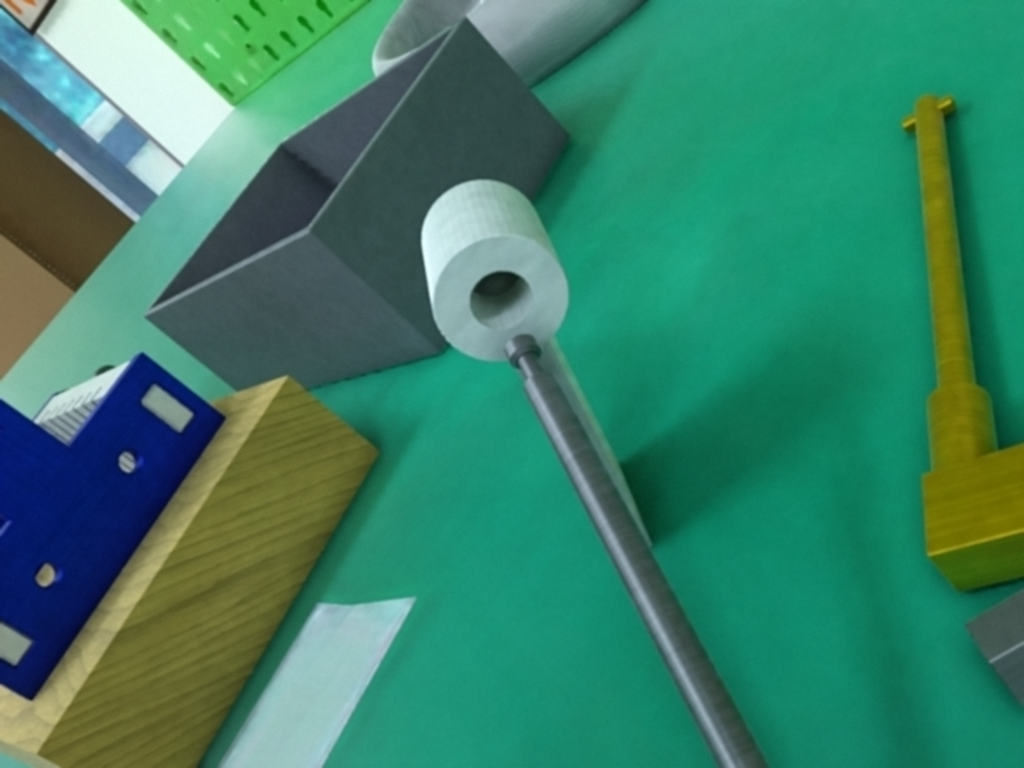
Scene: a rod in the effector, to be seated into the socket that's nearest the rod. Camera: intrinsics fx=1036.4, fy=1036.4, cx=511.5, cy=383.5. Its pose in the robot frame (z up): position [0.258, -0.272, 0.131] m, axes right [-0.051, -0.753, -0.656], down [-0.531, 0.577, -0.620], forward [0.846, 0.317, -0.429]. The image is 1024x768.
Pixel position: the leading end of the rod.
(518, 343)

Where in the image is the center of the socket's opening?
(501, 300)

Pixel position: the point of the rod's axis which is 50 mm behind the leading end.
(640, 572)

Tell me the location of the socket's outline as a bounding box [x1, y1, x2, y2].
[469, 270, 532, 329]

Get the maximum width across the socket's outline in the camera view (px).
64 px

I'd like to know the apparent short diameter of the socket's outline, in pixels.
58 px

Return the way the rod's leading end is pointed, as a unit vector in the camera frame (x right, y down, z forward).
[-0.35, -0.70, 0.63]

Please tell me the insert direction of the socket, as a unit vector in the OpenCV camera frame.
[-0.13, -0.47, 0.88]

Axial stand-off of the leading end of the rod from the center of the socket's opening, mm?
3.3 mm

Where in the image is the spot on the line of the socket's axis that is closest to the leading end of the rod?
(503, 308)

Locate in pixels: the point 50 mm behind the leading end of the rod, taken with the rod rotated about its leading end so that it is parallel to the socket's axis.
(569, 503)

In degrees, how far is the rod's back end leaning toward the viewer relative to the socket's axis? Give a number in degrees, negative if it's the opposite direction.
-22

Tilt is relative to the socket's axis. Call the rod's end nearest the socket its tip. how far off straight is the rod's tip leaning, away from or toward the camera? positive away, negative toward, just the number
-22°

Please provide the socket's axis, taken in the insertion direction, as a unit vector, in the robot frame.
[0.99, 0.11, 0.00]

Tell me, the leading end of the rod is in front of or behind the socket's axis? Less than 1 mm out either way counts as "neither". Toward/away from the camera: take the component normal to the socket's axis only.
Behind

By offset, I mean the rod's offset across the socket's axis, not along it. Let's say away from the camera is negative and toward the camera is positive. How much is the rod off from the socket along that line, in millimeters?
-7.4 mm

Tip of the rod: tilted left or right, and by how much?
Left by 8°

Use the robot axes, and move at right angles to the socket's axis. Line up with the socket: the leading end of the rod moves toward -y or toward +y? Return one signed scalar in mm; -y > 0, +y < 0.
2.6
